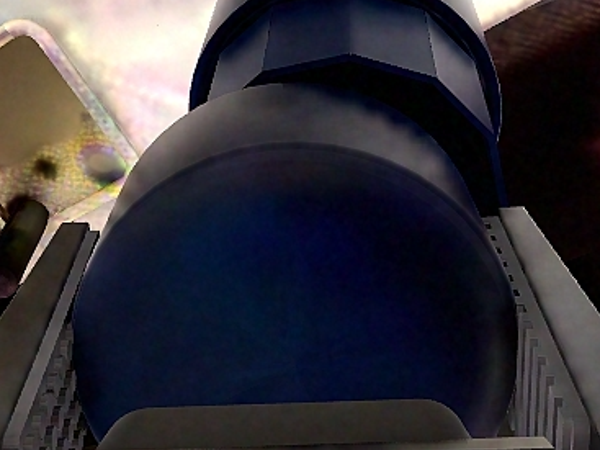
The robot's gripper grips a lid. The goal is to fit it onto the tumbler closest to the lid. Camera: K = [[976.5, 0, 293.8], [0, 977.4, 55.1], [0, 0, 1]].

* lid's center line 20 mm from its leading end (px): (295, 316)
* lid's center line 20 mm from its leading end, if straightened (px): (288, 336)
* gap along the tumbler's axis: 8.2 mm
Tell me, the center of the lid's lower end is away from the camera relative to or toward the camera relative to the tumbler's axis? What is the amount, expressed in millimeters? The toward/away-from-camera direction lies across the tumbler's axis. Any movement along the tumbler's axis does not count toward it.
7.1 mm away
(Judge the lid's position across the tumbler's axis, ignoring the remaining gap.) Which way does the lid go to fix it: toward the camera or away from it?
Toward the camera, 7.1 mm.
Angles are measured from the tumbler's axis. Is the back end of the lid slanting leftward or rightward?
It slants rightward.
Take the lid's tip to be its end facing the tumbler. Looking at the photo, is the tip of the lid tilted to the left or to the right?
To the left.
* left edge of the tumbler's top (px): (181, 194)
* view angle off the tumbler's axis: 33 degrees
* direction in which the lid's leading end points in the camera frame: [0.00, -0.24, 0.97]
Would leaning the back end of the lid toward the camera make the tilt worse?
Yes
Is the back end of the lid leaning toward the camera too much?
Yes
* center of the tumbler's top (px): (343, 202)
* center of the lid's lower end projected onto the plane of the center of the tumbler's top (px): (296, 233)
